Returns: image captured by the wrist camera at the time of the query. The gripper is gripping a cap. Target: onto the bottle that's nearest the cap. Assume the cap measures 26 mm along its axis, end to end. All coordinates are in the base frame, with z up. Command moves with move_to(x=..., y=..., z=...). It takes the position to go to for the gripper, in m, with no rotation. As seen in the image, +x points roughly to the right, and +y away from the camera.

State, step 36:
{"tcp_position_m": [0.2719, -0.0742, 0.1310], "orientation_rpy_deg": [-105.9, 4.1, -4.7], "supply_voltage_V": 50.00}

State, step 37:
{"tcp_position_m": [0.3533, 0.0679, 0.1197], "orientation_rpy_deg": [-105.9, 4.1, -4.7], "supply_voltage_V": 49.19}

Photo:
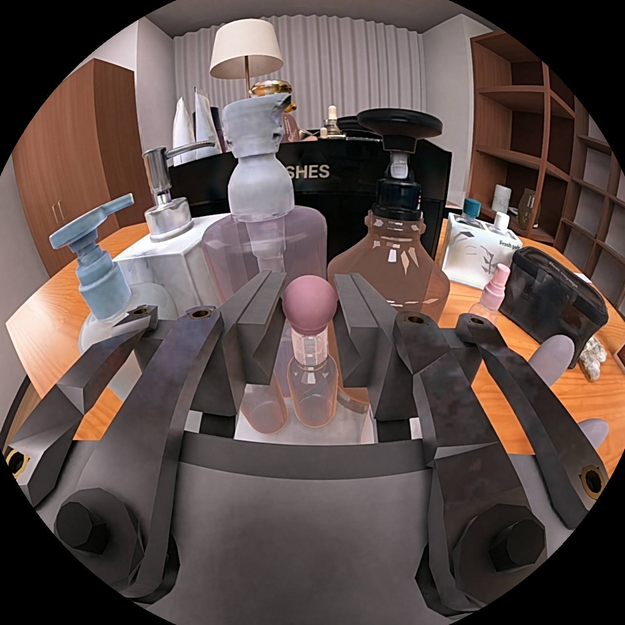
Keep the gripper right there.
move_to(x=0.3533, y=0.0679, z=0.1197)

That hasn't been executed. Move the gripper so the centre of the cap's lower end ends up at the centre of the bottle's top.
move_to(x=0.3531, y=0.0656, z=0.1177)

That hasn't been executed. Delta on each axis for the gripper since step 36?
[0.0814, 0.1421, -0.0113]

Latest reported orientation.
[-105.9, 4.1, -4.7]
